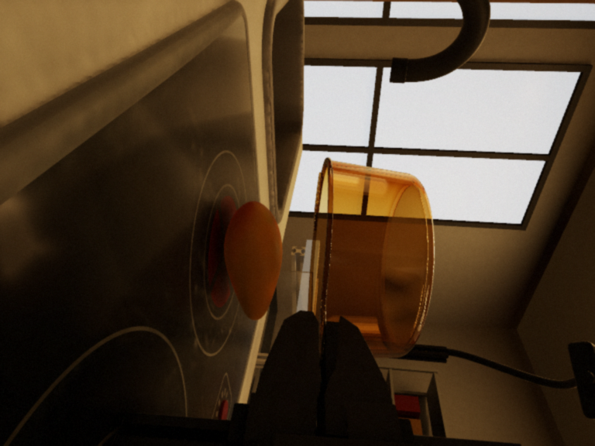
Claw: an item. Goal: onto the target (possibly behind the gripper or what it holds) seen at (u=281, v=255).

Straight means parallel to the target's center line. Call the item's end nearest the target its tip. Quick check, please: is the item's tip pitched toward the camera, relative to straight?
Yes
